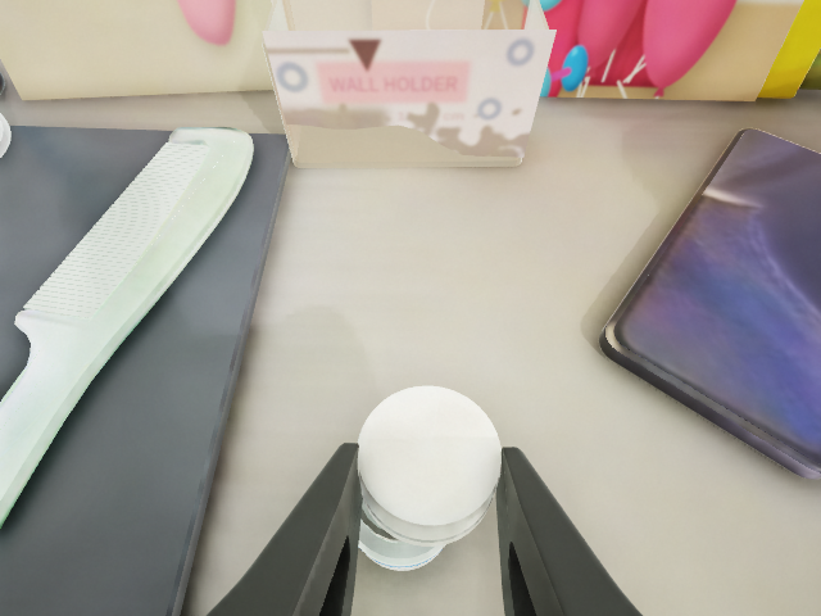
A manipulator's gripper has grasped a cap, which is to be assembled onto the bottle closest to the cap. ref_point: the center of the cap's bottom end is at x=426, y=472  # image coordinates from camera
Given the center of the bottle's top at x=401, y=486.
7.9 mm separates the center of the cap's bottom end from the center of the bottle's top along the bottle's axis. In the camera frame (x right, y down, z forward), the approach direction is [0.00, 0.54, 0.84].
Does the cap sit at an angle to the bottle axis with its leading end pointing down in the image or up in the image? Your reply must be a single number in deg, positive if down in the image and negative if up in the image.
7
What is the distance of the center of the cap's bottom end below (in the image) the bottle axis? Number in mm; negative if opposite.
-1.2
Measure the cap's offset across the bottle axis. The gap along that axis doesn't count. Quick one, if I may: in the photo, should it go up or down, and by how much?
Down, 1.2 mm
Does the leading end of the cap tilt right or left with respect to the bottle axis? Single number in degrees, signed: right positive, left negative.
0
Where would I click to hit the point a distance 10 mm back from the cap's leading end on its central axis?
x=428, y=452
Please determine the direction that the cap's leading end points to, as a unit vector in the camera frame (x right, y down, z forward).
[-0.01, 0.64, 0.77]
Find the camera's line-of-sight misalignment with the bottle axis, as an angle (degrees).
11
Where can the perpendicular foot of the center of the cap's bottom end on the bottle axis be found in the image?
x=400, y=478
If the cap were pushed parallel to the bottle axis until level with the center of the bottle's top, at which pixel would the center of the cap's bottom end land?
x=425, y=480
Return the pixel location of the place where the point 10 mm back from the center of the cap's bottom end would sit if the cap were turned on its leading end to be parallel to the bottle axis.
x=428, y=459
